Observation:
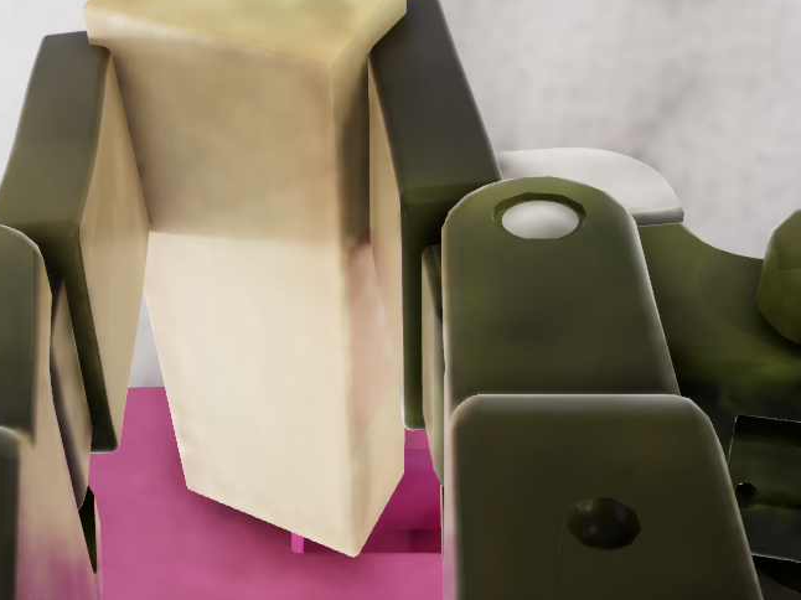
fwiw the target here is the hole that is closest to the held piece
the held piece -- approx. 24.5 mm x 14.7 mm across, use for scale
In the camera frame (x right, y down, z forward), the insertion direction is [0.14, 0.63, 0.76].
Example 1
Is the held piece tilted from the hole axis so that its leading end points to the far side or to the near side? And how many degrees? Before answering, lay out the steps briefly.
Leading end at [294, 481]
50 mm back along its center line: [263, 193]
If it were straight, that would be at [261, 198]
The difference has a component of 4.9 px to the far side
At about 6.89 px/mm, that's 4.9 / 6.89 = 0.7 mm
Its back end leans asin(0.7 / 50) = 1° that way, so its leading end points to the near side
So: 1° to the near side
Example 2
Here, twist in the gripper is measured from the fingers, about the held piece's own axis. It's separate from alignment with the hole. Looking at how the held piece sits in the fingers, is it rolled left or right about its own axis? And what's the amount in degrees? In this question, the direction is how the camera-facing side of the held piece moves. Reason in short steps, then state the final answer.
Across its leading end, its midline runs from [212, 449] to [381, 515]
Square in the fingers, that would run from [200, 487] to [390, 475]
So it's rolled about 30° left
So: 30° left
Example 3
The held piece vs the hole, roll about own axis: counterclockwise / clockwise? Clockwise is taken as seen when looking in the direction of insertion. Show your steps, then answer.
Across its leading end, its midline runs from [212, 449] to [381, 515]
Matched to the hole, that would run from [201, 481] to [390, 480]
So it's rolled about 26° clockwise
So: Clockwise
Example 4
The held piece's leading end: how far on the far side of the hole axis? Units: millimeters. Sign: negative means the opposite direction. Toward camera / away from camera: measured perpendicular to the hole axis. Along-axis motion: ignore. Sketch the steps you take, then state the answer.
Leading end at [294, 481], hole at [392, 499]
Gap along the axis ≈ 6.7 mm
Pushed straight in, it lands at [298, 509]
Its miss has a component of 5.0 px to the near side
Scale that way ≈ 6.34 px/mm
Offset = 5.0 / 6.34 = 0.8 mm
So: -0.8
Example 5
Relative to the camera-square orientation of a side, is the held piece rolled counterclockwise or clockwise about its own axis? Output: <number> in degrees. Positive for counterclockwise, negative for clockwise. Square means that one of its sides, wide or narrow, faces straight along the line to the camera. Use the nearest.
-32
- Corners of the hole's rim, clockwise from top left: [294, 449], [489, 447], [498, 553], [291, 552]
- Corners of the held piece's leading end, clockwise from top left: [239, 409], [406, 472], [356, 560], [185, 490]
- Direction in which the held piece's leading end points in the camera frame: [0.14, 0.64, 0.75]
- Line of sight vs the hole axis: 33°
